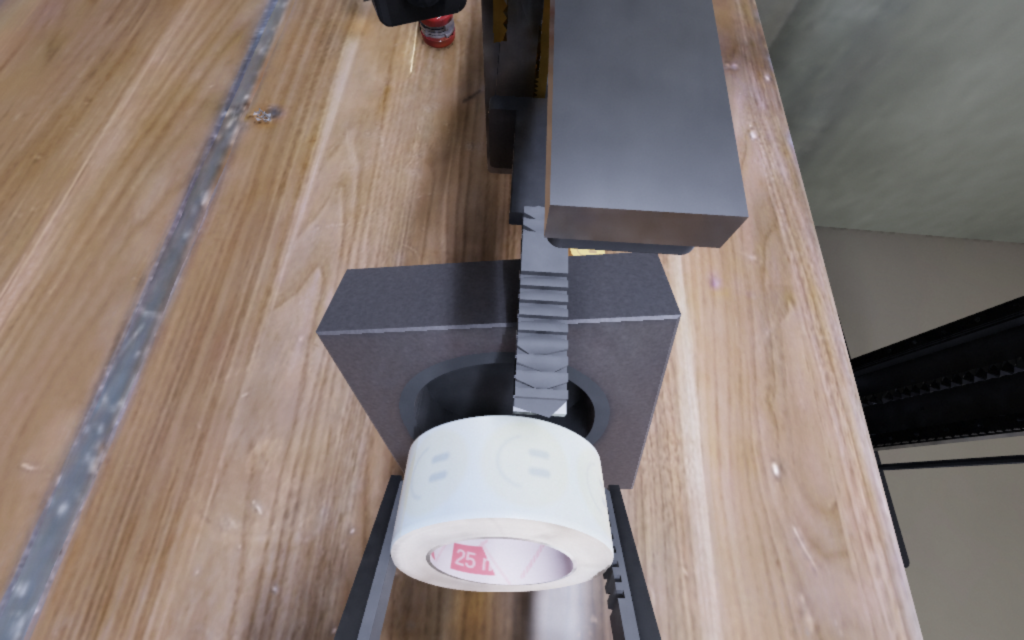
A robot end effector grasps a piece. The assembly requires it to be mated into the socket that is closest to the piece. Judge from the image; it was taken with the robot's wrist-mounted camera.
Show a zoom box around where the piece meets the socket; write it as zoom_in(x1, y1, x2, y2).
zoom_in(370, 280, 700, 610)
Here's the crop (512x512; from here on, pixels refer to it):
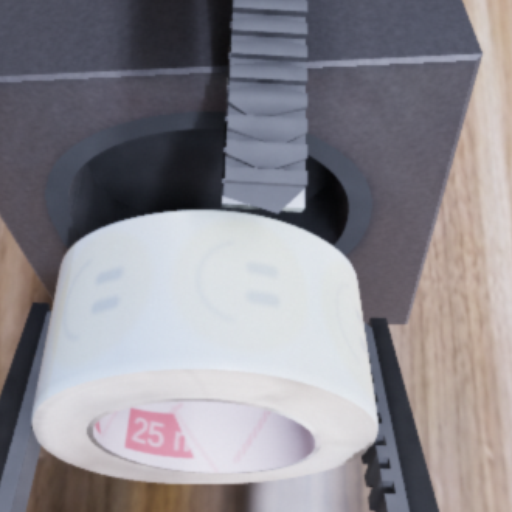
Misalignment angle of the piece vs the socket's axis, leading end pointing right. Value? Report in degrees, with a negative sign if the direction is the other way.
0
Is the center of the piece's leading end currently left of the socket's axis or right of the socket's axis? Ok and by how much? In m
Right, 0.0007 m
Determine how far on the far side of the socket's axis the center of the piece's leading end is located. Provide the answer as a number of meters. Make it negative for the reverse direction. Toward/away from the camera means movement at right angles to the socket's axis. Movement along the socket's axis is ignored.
0.0031
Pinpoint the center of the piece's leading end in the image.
(205, 289)
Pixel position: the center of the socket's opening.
(205, 218)
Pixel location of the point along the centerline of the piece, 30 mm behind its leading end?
(200, 440)
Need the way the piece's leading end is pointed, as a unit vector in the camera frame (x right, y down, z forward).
[0.02, -0.70, 0.71]
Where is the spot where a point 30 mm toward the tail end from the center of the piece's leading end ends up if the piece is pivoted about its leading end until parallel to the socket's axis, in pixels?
(199, 440)
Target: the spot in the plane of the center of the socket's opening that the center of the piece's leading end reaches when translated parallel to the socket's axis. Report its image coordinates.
(208, 225)
